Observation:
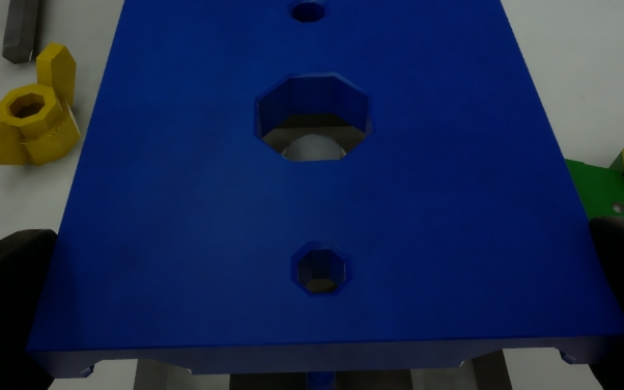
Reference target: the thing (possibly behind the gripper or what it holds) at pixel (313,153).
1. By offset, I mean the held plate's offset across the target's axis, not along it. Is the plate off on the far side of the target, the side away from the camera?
No

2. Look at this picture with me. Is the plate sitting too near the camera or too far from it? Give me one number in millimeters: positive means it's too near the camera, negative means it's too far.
+1.9 mm

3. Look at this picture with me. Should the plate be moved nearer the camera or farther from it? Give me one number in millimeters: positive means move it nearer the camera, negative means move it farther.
-1.9 mm
